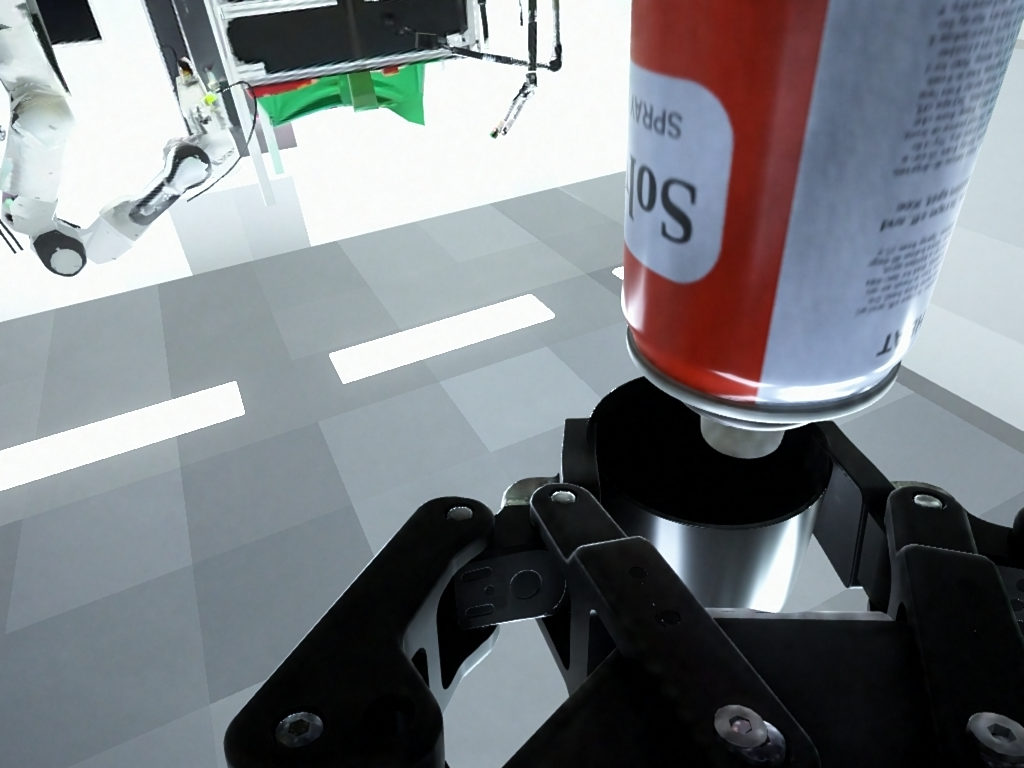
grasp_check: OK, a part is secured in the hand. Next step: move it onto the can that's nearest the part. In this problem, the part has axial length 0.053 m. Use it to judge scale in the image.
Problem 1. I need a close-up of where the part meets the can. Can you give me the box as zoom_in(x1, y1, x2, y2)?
zoom_in(510, 280, 860, 630)
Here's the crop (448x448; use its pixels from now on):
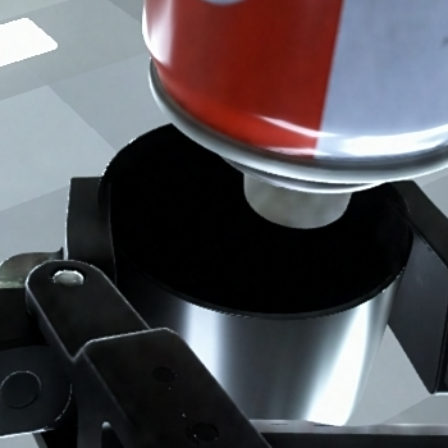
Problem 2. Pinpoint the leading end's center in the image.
(249,201)
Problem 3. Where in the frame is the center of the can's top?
(294,198)
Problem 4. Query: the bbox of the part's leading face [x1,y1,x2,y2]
[97, 114, 413, 317]
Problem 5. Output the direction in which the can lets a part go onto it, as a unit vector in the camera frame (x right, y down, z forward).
[-0.07, -0.81, -0.58]
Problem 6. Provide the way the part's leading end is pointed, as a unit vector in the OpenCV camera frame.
[-0.05, -0.80, -0.59]
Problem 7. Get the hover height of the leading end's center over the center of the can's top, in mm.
2.3 mm
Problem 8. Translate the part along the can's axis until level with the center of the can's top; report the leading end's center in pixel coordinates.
(250,191)
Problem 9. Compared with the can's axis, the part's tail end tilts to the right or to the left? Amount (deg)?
left, 1°
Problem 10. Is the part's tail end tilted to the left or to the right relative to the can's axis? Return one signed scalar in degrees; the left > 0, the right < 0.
1
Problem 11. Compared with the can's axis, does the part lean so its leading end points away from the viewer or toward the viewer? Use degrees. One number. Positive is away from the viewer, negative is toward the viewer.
0
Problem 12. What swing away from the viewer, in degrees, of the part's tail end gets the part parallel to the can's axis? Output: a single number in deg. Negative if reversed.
0
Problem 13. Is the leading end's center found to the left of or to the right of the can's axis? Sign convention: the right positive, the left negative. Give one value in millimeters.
-7.2
